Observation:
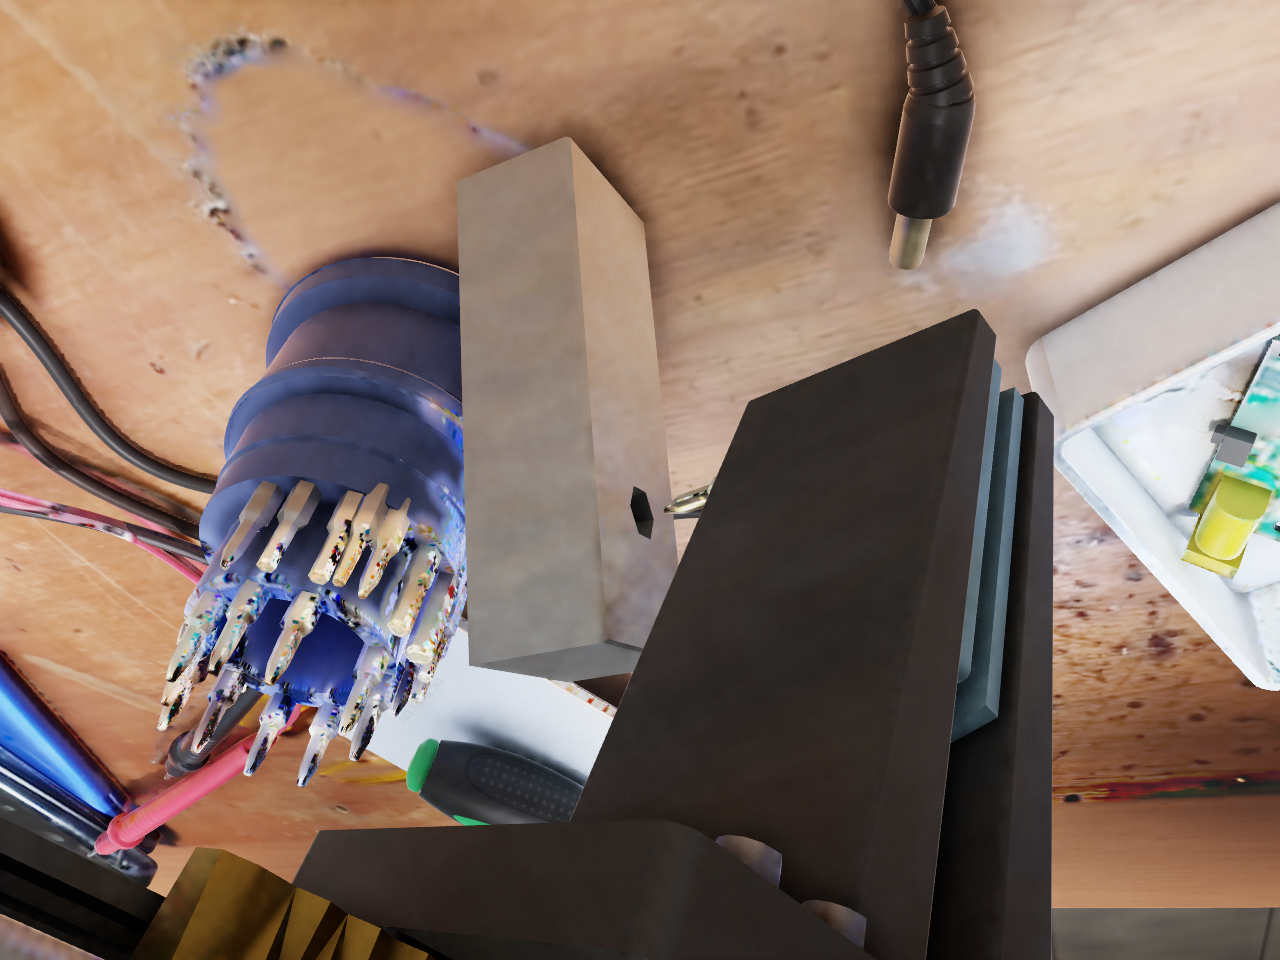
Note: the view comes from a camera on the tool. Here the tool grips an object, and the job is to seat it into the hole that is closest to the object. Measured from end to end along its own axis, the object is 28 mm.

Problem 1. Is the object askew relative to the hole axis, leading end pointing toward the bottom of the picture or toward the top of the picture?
Down
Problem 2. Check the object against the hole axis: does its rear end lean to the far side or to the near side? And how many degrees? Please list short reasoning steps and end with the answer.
If it were straight, the object would be seen about 69° from end-on
It's seen about 49° from end-on
Its rear end leans 69 - 49 = 20° to the near side, so its leading end points to the far side
Final answer: Near side, 20°
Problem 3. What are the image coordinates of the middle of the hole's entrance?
[642, 512]
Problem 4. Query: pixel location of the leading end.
[665, 510]
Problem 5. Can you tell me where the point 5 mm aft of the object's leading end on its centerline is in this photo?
[691, 501]
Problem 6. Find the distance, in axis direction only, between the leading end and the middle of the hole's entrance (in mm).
3.0 mm
